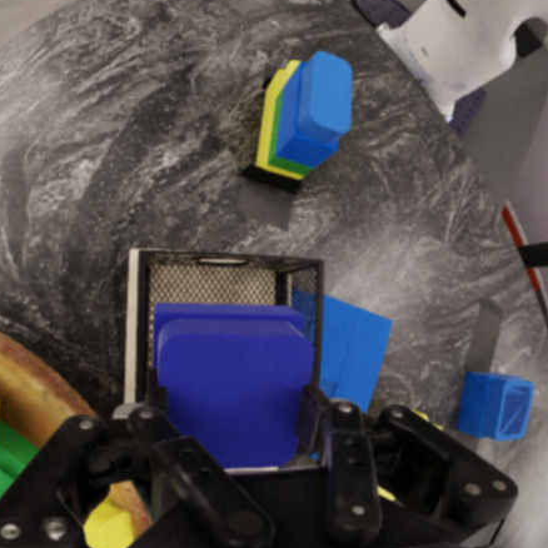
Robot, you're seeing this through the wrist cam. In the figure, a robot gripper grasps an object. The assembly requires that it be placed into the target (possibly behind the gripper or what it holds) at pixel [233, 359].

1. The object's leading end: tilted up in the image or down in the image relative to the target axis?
Up
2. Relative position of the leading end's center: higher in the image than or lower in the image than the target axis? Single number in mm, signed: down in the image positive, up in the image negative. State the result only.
+3.0
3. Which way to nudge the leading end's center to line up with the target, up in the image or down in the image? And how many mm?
3.0 mm up
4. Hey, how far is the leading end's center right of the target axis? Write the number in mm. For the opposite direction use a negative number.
-10.2
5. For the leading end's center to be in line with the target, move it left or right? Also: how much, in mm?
10.2 mm right
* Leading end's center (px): x=219, y=369
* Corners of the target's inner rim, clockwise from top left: x=144, y=252, x=318, y=261, x=307, y=452, x=140, y=457
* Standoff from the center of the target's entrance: 13.8 mm
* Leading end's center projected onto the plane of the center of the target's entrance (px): x=214, y=365
